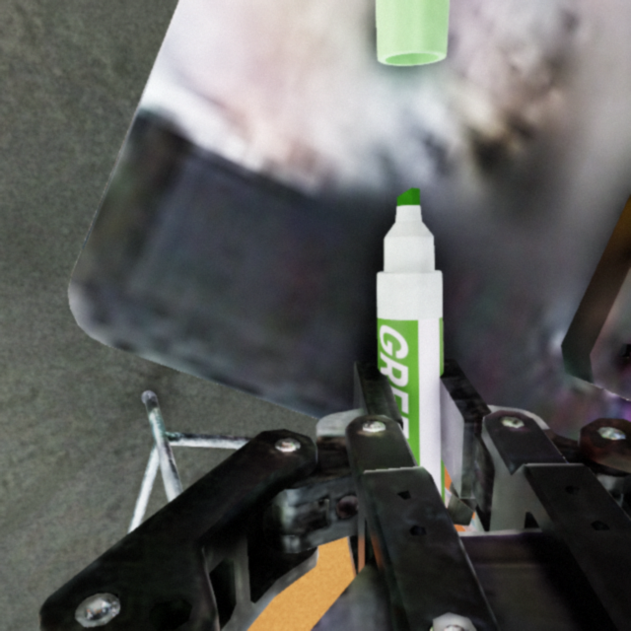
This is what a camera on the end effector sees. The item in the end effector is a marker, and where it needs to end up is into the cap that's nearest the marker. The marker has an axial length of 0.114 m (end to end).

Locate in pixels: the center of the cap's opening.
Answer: [411, 59]
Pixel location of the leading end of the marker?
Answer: [410, 188]
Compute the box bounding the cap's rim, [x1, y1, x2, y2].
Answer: [385, 53, 438, 64]
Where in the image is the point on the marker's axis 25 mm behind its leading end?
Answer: [411, 284]
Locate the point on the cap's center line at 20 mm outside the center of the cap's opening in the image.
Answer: [411, 141]
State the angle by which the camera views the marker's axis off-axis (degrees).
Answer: 84.0
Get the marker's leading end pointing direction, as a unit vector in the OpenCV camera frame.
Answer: [-0.03, -0.99, -0.10]
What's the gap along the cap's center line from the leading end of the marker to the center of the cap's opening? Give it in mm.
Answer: 32.0 mm
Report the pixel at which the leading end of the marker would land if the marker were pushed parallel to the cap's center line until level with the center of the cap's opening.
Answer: [411, 57]
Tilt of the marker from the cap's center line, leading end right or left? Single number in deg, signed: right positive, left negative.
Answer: -1.2
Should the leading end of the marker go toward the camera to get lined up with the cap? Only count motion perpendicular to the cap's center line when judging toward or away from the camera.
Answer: no
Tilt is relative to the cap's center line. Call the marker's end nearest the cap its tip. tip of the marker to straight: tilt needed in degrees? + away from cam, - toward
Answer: -6.1°
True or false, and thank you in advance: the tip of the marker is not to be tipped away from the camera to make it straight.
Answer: True
